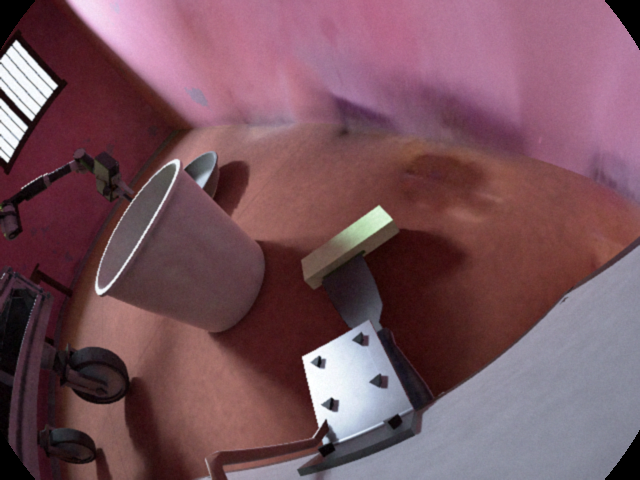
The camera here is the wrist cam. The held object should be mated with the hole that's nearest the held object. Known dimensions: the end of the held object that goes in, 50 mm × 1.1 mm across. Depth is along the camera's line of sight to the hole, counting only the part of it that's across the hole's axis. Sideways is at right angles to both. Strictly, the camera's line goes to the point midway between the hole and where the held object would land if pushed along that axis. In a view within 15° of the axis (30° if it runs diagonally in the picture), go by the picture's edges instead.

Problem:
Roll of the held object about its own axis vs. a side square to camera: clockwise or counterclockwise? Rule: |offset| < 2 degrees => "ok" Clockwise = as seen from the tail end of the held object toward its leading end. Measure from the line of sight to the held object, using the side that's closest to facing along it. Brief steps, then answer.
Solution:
Across its leading end, its midline runs from (321, 281) to (361, 254)
Square to the camera, that would run from (319, 279) to (362, 257)
So it's rolled about 10° counterclockwise
Answer: counterclockwise
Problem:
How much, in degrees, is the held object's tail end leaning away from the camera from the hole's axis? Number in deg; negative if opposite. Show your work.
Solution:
If it were straight, the held object would be seen about 37° from end-on
It's seen about 40° from end-on
Its tail end leans 40 - 37 = 3° away from the camera, so its leading end points towards the camera
Answer: 3
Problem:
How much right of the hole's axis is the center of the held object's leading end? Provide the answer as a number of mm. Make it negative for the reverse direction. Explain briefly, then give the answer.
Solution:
Leading end at (341, 268), hole at (343, 265)
Gap along the axis ≈ 4.8 mm
Pushed straight in, it lands at (340, 265)
Its miss has a component of 3.2 px left
Scale that way ≈ 0.97 px/mm
Offset = 3.2 / 0.97 = 3.3 mm
Answer: -3.3
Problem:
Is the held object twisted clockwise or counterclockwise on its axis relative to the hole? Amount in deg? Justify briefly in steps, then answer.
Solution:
Across its leading end, its midline runs from (321, 281) to (361, 254)
Matched to the hole, that would run from (322, 282) to (361, 253)
So it's rolled about 1° clockwise
Answer: 1 degree clockwise
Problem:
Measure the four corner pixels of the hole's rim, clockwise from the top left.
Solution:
(321, 278), (364, 249), (366, 252), (323, 280)
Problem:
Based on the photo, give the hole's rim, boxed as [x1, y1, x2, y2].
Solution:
[321, 249, 366, 280]
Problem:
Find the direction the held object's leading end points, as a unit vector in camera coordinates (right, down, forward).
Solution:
[-0.23, -0.49, 0.84]
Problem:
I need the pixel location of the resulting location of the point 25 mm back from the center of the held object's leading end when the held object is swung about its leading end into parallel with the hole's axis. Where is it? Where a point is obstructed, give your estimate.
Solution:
(346, 283)
